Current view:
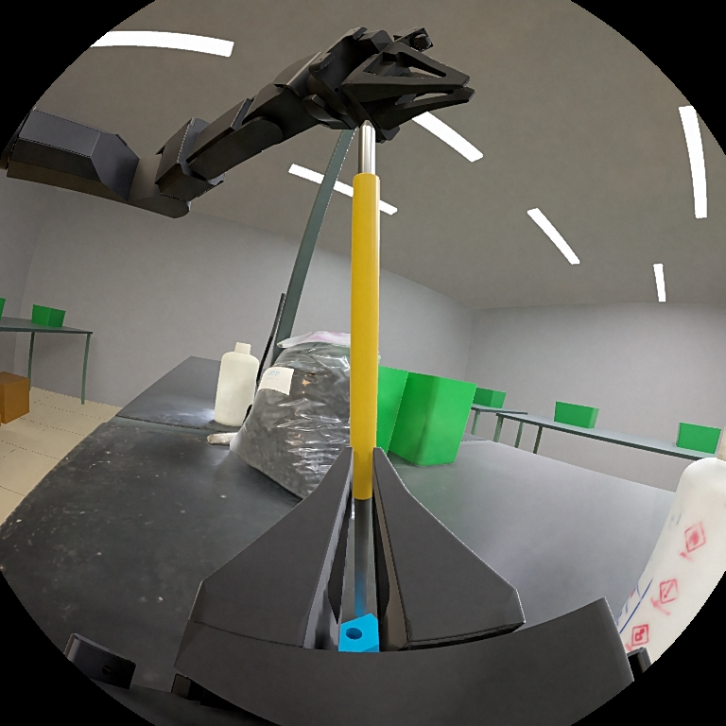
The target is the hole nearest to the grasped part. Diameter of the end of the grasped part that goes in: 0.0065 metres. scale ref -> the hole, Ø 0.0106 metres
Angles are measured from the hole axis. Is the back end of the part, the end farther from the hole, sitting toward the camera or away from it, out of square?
Toward the camera

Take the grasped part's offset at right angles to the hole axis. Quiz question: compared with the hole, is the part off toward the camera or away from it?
Away from it

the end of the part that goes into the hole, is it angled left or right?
right
